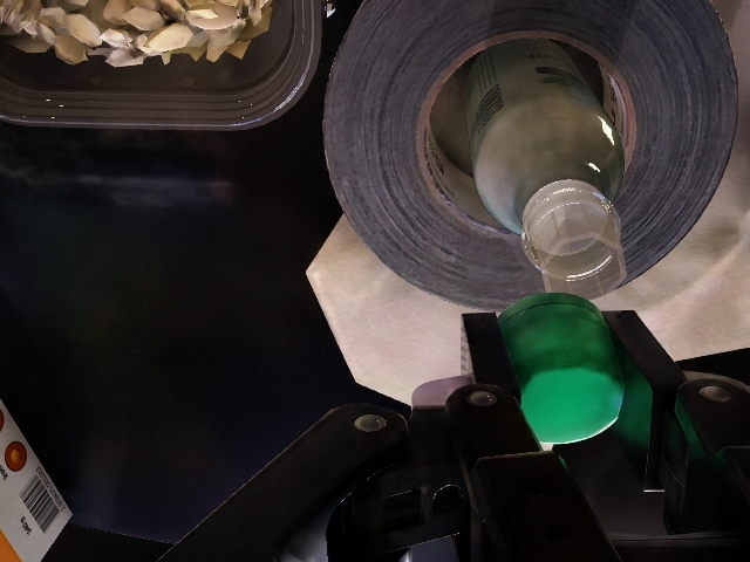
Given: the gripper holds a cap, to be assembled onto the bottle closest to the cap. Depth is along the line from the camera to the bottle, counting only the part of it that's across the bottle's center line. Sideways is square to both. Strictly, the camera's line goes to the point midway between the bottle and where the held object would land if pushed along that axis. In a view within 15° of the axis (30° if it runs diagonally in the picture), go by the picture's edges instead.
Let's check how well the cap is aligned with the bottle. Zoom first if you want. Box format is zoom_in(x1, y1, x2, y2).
zoom_in(430, 180, 690, 440)
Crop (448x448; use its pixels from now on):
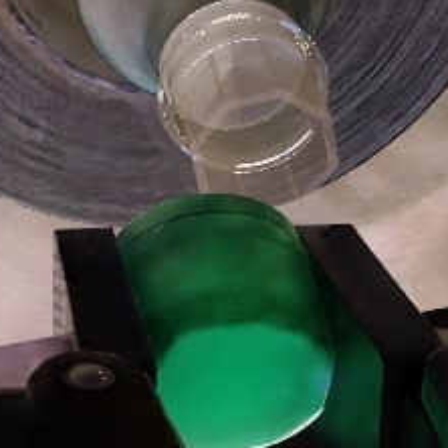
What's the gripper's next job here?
Swing the cap's back end 11.4 degrees toward the viewer, pivoting on its leading end. Shift the cap 1.2 cm to the right. Then push it straight on.
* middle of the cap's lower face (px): (201, 265)
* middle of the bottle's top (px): (263, 155)
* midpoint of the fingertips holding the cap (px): (197, 294)
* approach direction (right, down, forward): [0.07, -0.50, 0.86]
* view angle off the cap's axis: 46.1 degrees
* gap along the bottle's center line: 2.2 cm
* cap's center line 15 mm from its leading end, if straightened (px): (217, 336)
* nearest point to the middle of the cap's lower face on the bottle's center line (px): (293, 241)
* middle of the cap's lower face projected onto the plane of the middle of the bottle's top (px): (181, 178)
